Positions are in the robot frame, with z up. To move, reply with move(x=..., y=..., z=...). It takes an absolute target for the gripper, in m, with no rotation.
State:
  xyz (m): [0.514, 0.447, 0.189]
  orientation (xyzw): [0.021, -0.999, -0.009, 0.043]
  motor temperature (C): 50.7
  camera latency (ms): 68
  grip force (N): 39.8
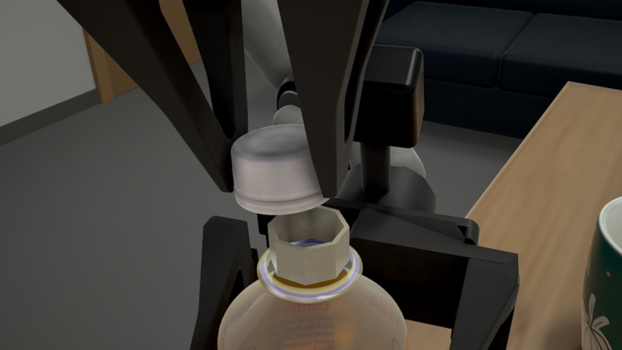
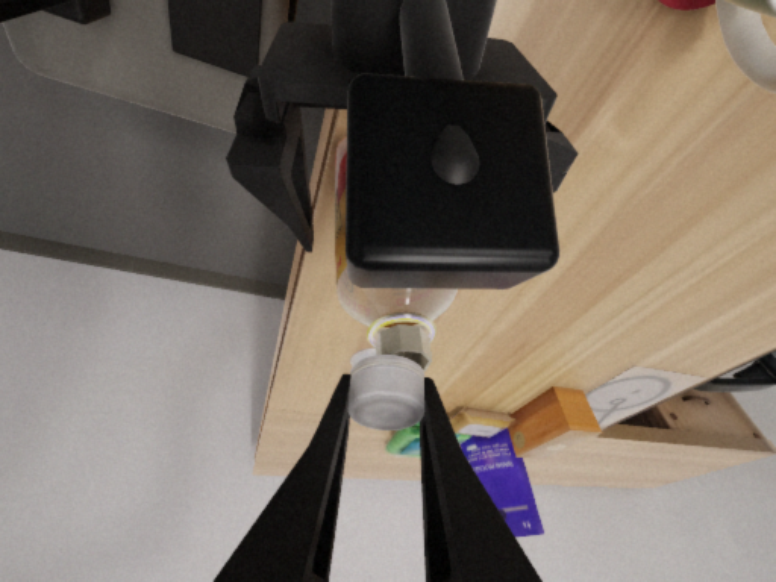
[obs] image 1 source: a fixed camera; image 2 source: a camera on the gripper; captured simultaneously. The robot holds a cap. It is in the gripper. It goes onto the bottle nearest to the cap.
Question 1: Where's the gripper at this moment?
[0.514, 0.447, 0.189]
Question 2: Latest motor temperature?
50.7 C
